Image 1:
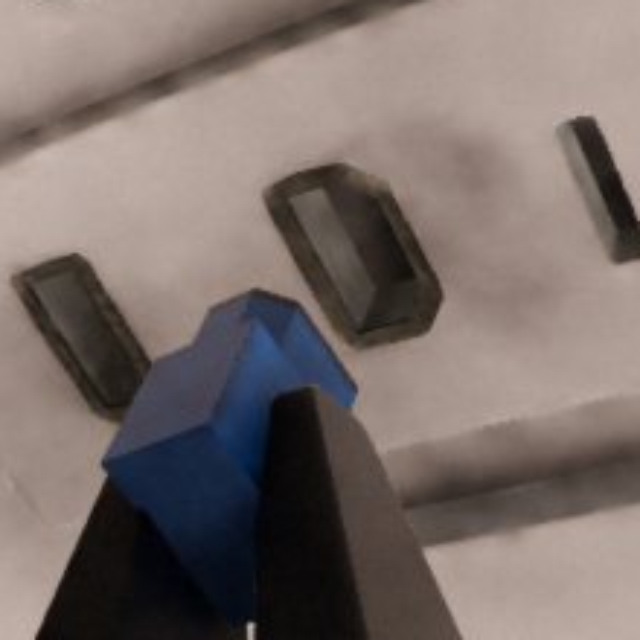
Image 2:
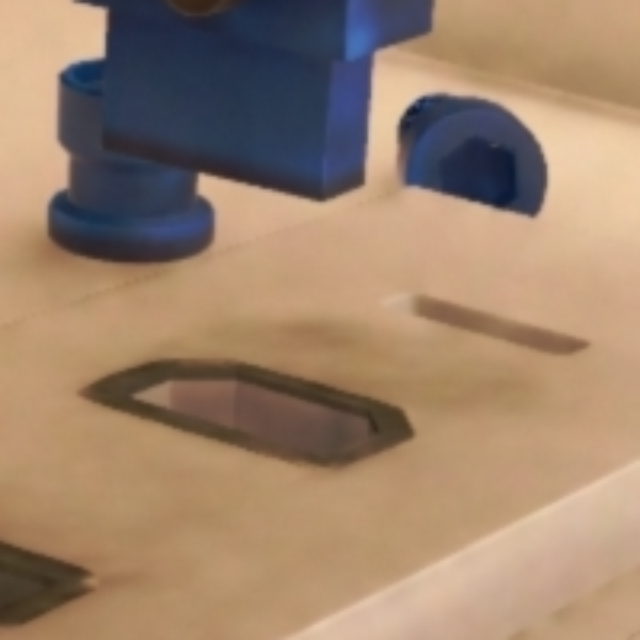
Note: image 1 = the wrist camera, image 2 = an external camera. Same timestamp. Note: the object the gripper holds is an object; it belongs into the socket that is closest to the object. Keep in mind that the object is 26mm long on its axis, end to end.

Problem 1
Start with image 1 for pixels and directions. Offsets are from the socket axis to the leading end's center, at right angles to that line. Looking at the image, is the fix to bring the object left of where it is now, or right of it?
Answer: The fix is to bring it right.

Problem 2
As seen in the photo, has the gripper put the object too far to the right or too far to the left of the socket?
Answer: It has put it too far to the left.

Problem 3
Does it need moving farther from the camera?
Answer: No.

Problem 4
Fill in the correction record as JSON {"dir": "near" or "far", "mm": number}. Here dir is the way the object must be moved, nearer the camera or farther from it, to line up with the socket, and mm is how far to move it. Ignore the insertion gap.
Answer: {"dir": "near", "mm": 2}
